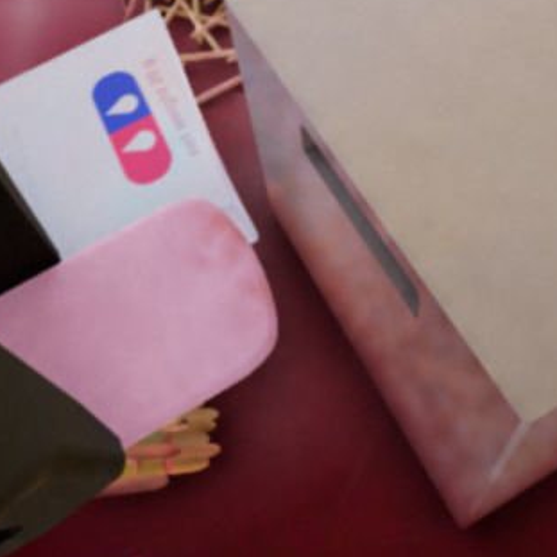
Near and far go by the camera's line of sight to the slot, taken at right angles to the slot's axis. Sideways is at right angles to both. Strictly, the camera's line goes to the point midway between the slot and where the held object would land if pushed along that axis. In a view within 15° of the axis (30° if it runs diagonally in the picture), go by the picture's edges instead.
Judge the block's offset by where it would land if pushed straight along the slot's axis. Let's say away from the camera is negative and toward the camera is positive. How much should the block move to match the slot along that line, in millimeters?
+14.5 mm

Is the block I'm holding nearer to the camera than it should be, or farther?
It's farther than it should be.
